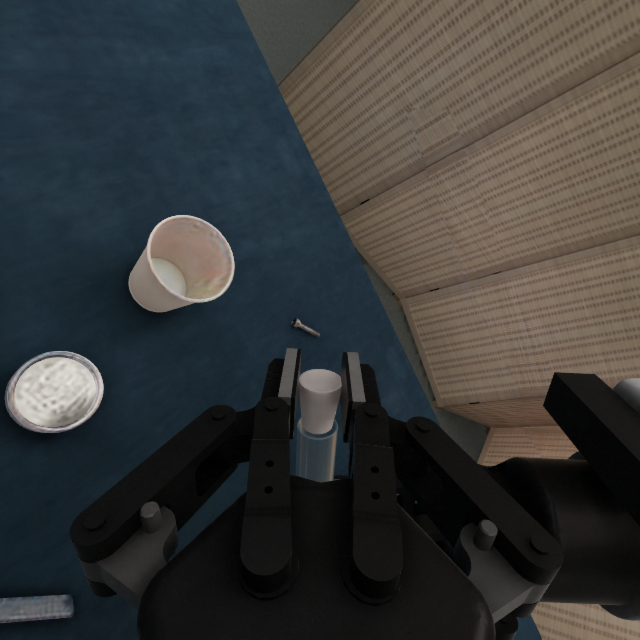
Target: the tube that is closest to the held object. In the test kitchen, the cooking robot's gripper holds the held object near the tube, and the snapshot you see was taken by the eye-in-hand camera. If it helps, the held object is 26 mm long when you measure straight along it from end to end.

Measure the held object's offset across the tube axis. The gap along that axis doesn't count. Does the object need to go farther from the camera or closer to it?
Farther from the camera, by 6.6 mm.
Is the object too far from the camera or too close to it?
Too close to the camera, by 6.6 mm.
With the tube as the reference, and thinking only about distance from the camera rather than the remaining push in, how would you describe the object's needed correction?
Further from the camera
